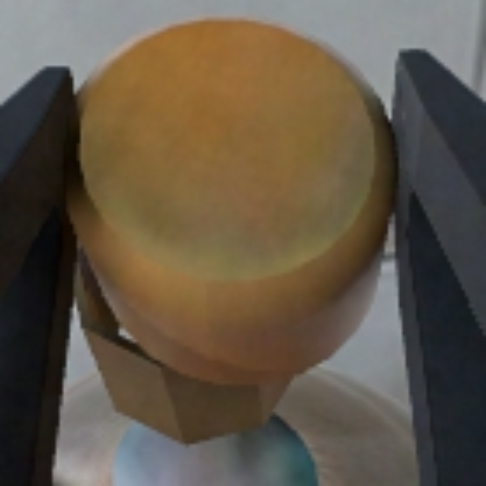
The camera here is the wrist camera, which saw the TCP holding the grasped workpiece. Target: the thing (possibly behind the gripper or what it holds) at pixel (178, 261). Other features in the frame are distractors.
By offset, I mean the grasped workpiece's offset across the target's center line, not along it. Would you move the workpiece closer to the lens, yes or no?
No

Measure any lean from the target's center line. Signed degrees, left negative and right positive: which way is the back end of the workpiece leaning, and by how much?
+3°

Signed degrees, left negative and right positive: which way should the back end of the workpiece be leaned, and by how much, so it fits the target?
-3°

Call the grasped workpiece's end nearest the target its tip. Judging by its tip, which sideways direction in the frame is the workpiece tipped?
Left

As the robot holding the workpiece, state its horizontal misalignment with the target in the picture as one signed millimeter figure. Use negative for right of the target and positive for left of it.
-7 mm

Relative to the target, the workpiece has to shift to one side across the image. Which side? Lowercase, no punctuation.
left

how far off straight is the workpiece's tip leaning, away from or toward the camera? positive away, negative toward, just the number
+11°

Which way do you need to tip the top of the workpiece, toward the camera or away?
away
